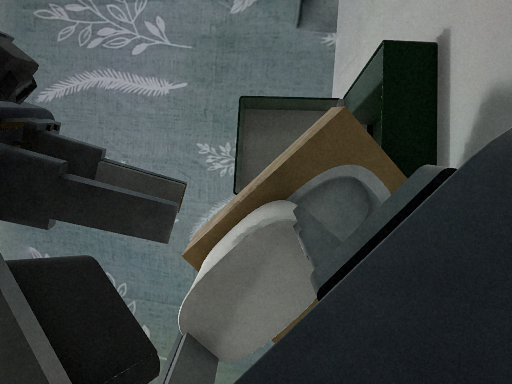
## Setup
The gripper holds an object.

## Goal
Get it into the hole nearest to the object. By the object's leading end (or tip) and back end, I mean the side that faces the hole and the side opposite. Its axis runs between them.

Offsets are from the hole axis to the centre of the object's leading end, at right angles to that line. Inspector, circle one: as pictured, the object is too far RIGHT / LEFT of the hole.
Left
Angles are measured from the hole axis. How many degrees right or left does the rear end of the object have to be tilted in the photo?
2° left.
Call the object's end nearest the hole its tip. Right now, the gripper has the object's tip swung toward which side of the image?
Left
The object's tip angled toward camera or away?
away
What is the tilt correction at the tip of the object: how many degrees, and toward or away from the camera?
6° toward the camera
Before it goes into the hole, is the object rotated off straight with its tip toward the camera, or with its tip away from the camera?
It's rotated with its tip away from the camera.
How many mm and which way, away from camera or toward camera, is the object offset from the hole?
4.5 mm away from the camera.
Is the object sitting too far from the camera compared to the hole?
Yes
